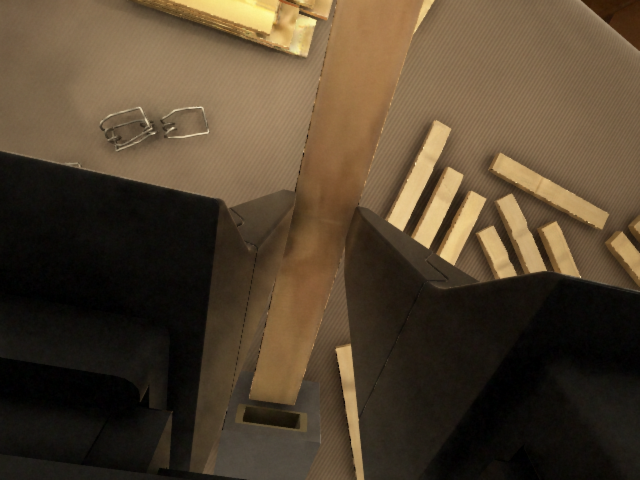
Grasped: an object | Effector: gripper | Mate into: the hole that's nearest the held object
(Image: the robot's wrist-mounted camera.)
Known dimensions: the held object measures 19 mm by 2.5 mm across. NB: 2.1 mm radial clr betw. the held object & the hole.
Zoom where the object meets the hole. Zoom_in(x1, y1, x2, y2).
zoom_in(170, 260, 380, 470)
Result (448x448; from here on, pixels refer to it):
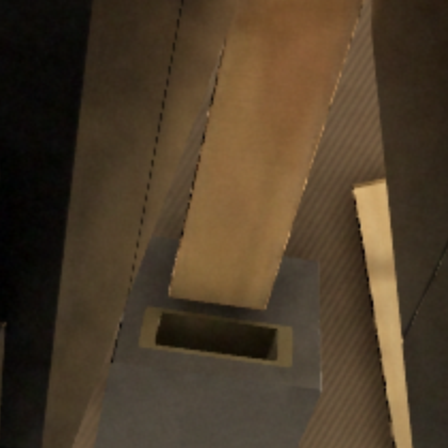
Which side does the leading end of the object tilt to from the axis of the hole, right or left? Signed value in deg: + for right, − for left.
1
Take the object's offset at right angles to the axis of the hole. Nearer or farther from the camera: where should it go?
nearer
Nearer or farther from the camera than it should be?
farther
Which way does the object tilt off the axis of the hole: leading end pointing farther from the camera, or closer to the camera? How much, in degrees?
1 deg closer
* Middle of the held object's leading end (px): [217, 297]
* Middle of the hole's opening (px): [218, 336]
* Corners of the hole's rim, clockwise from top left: [160, 311], [278, 328], [277, 361], [154, 344]
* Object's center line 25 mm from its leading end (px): [242, 207]
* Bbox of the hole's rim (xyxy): [154, 311, 278, 361]
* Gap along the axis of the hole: 3 mm
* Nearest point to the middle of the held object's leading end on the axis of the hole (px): [221, 326]
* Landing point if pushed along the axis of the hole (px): [214, 307]
